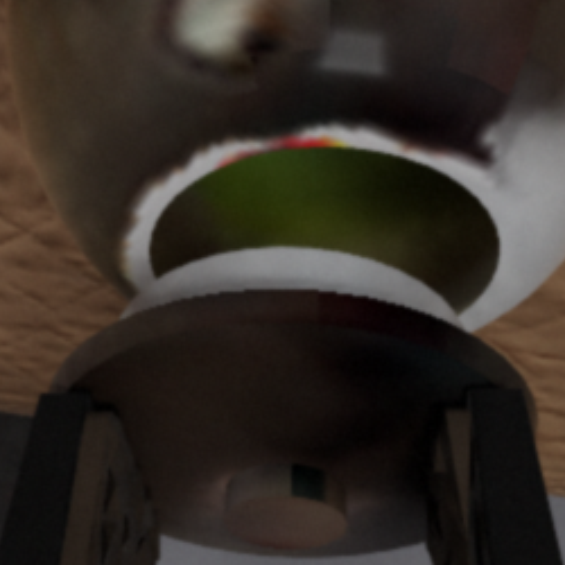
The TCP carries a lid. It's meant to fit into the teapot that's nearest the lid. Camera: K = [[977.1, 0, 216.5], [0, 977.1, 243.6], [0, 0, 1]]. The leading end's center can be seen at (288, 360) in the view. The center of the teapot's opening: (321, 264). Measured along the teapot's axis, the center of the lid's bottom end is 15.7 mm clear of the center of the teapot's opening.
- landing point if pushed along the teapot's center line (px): (290, 236)
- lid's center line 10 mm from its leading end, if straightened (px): (287, 451)
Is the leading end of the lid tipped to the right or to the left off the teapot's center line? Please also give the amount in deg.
0 degrees
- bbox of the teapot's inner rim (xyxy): [148, 145, 499, 352]
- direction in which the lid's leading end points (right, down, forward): [0.07, -0.76, 0.65]
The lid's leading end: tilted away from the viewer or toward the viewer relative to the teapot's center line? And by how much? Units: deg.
away, 4 degrees
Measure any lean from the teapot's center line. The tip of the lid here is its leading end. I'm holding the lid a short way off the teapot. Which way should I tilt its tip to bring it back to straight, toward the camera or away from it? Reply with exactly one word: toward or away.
toward
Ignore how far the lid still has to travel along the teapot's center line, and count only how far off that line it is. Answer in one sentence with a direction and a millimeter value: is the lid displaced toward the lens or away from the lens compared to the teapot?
It is displaced 5.1 mm toward the lens.
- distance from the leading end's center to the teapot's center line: 6.2 mm
